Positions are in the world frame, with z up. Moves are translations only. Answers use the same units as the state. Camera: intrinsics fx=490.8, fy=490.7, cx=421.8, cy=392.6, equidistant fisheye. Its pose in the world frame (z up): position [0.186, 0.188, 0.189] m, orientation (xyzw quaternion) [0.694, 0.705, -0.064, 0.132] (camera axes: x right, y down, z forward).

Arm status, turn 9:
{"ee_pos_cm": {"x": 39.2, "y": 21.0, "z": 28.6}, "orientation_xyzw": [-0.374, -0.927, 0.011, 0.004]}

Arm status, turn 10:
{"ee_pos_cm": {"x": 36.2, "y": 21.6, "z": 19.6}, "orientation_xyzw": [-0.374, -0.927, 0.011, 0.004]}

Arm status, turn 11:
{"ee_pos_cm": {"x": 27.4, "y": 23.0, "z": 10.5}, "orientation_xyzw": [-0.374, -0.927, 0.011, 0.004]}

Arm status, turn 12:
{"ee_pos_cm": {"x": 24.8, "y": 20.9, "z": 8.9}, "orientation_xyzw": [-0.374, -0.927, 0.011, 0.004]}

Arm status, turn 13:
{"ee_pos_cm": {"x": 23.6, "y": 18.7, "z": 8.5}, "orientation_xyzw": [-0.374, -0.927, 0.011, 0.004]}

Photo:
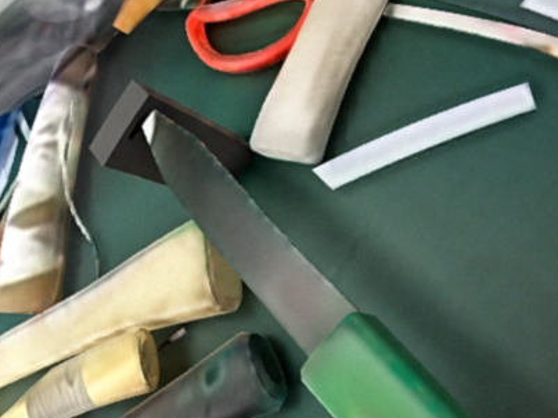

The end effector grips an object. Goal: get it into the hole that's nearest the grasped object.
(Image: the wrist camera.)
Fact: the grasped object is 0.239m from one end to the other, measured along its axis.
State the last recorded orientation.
[-0.374, -0.927, 0.011, 0.004]
